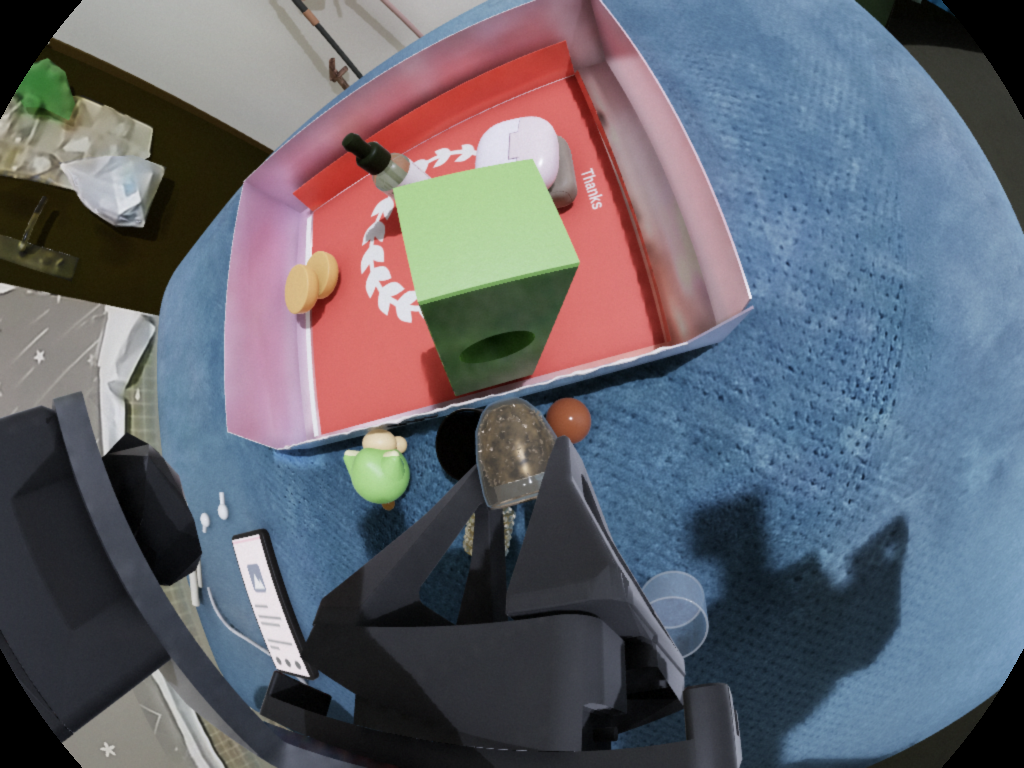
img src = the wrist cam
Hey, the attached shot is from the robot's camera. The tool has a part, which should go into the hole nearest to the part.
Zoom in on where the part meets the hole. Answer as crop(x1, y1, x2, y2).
crop(330, 300, 590, 560)
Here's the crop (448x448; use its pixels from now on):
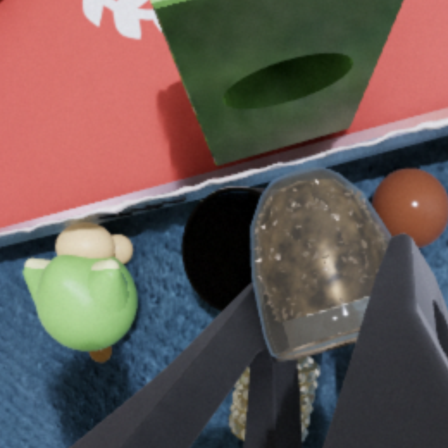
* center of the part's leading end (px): x=296, y=176
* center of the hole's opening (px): x=288, y=82
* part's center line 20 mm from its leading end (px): x=325, y=270
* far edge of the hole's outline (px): x=293, y=100
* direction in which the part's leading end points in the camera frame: [-0.29, -0.93, 0.22]
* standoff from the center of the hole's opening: 22.7 mm
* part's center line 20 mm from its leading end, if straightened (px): x=325, y=270
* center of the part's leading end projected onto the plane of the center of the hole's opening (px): x=266, y=74
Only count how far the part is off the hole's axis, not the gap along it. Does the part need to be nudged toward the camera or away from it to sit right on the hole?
Away from it
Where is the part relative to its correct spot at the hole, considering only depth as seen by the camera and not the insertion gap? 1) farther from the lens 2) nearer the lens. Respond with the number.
2
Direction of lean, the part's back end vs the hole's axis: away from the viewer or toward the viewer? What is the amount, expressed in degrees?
1 degree toward
